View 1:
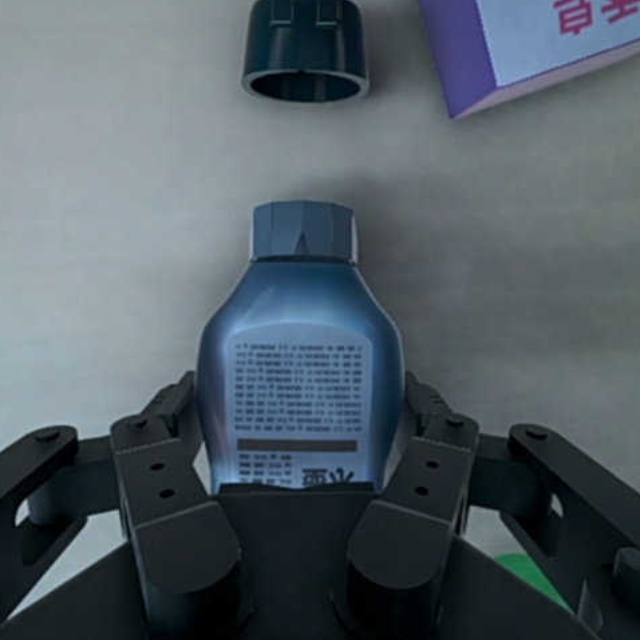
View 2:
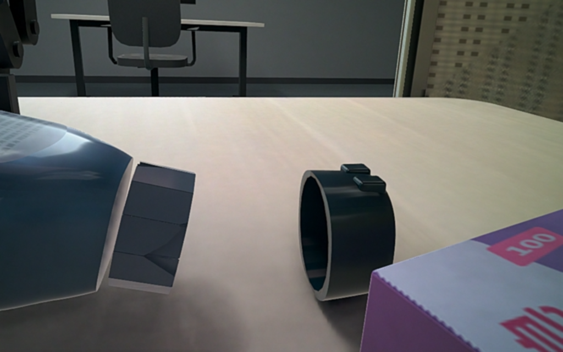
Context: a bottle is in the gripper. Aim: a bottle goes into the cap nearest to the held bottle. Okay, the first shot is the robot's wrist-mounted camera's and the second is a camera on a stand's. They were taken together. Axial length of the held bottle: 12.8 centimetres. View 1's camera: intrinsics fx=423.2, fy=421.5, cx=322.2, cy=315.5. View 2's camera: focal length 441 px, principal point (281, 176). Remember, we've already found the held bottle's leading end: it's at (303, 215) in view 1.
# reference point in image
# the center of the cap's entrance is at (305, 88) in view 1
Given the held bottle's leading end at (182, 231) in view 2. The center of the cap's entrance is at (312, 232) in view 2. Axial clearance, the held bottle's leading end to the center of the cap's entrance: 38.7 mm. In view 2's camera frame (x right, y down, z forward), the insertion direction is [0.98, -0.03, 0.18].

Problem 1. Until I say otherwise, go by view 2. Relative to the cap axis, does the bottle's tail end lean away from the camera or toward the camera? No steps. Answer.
toward
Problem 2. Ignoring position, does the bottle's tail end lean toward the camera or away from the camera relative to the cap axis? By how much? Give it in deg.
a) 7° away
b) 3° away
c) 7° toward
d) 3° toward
c
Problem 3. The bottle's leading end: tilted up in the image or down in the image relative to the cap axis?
down
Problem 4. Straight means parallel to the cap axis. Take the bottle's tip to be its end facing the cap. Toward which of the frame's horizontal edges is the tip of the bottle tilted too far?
Toward the bottom edge
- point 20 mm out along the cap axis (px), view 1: (305, 156)
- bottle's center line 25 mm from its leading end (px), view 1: (302, 290)
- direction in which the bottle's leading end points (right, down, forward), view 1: [0.02, -1.00, 0.02]
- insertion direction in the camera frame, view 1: [0.02, -0.97, -0.24]
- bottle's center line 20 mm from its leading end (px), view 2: (110, 217)
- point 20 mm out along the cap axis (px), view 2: (247, 236)
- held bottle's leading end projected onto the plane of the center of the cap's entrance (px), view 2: (312, 224)
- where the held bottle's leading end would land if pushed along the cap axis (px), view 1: (304, 86)
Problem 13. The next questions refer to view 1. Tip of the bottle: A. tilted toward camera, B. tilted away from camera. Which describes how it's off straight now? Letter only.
B
